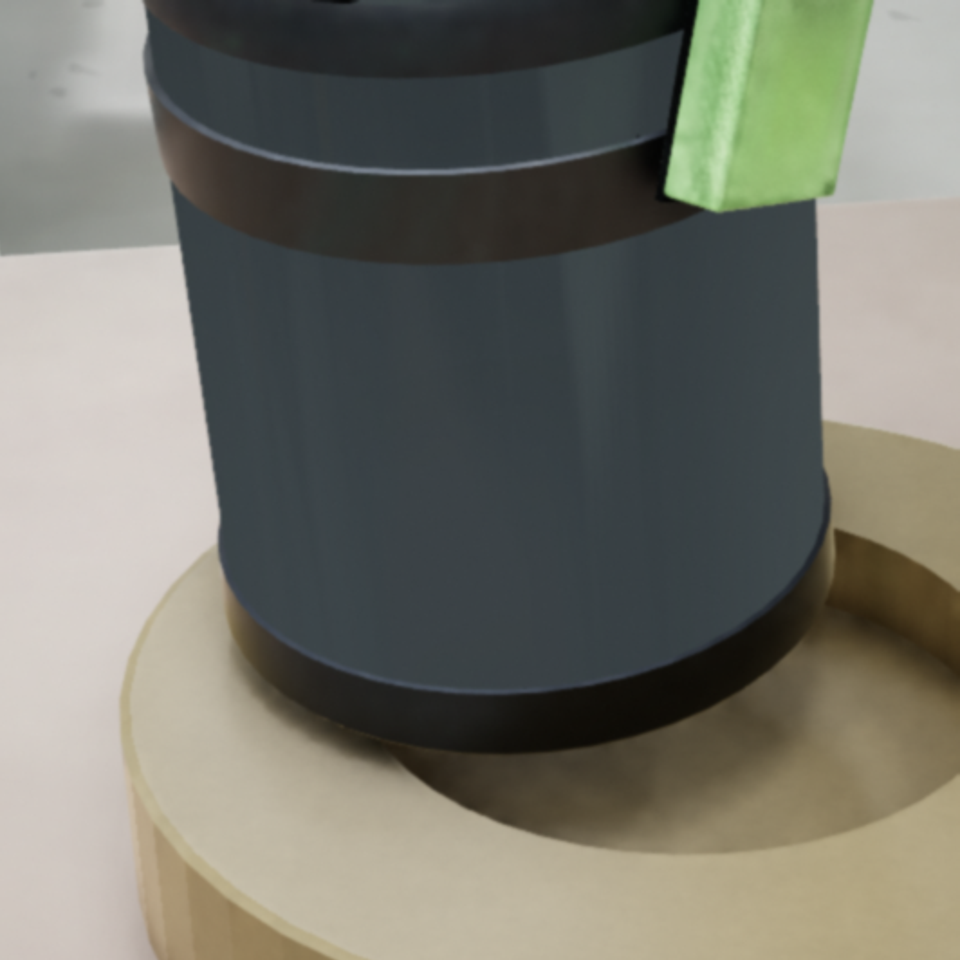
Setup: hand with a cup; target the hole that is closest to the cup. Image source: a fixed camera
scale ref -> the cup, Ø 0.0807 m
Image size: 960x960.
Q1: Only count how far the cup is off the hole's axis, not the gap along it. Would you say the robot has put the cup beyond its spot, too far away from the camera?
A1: Yes
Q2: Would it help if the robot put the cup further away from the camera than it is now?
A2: No
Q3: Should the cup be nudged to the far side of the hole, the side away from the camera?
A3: No
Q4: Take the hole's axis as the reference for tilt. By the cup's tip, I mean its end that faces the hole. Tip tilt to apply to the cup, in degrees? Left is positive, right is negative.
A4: +3°
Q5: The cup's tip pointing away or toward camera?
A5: away
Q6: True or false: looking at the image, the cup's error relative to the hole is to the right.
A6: False
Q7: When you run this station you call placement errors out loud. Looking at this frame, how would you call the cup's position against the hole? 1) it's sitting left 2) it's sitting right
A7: 1
